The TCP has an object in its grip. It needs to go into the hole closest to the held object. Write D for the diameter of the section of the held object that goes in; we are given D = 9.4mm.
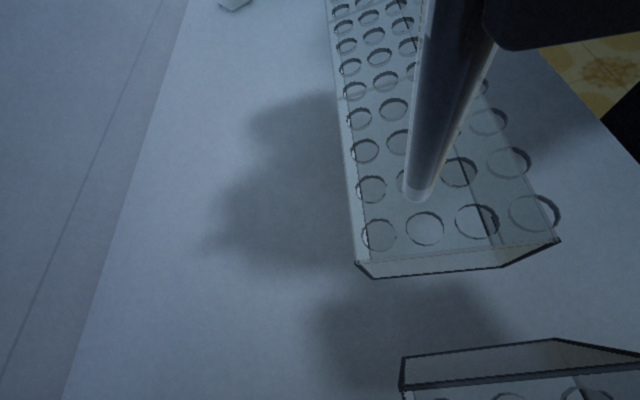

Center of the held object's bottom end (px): x=416, y=190
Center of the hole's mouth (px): x=412, y=180
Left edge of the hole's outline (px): x=395, y=179
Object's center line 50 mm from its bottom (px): x=443, y=89
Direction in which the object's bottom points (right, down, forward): [0.29, 0.29, 0.91]
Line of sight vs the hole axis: 28°
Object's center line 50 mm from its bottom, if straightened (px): x=427, y=66
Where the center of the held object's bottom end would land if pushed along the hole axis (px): x=416, y=192

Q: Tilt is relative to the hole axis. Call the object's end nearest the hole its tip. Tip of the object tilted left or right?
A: Left

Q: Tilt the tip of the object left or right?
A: Right

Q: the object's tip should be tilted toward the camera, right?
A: yes

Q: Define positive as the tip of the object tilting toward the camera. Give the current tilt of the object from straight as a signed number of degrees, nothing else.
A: -6

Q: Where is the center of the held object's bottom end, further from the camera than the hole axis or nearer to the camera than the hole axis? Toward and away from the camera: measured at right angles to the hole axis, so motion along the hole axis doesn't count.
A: Nearer

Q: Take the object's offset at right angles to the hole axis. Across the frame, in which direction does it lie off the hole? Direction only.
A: right

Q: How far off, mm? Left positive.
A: -2 mm
